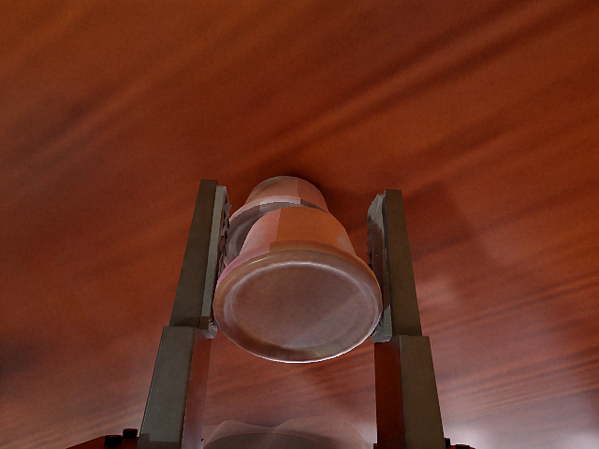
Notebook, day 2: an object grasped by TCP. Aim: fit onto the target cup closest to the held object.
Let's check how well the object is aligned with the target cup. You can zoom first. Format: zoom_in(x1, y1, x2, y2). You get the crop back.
zoom_in(140, 80, 440, 380)
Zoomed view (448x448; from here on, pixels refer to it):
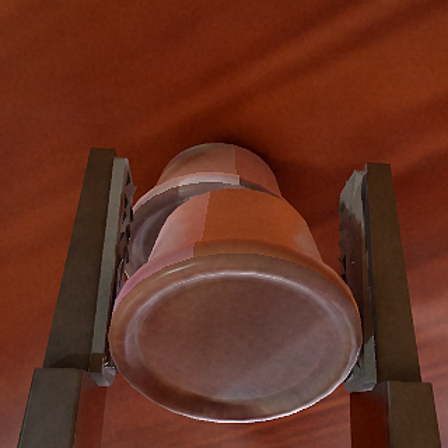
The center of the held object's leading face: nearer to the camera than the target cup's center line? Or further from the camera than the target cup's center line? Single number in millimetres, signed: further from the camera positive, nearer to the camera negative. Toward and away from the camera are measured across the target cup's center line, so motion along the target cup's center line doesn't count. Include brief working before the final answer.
Leading end at (235, 248), target cup at (213, 261)
Gap along the axis ≈ 8.1 mm
Pushed straight on, it lands at (236, 222)
Its miss has a component of 40.7 px nearer to the camera
Scale that way ≈ 3.56 px/mm
Offset = 40.7 / 3.56 = 11.4 mm
Answer: -11.4
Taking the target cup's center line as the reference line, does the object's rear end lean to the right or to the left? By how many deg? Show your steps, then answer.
Leading end at (235, 248)
20 mm back along its center line: (235, 325)
If it were straight, that would be at (233, 326)
The difference has a component of 2.2 px to the right
At about 5.91 px/mm, that's 2.2 / 5.91 = 0.4 mm
Its rear end leans asin(0.4 / 20) = 1° that way, so its leading end points to the left
Answer: Right, 1°
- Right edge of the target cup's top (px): (308, 266)
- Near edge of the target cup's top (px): (216, 184)
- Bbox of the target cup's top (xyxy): [119, 185, 308, 324]
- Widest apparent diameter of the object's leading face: 154 px
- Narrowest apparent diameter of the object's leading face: 117 px
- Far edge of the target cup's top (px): (211, 325)
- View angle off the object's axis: 41°
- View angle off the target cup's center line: 43°
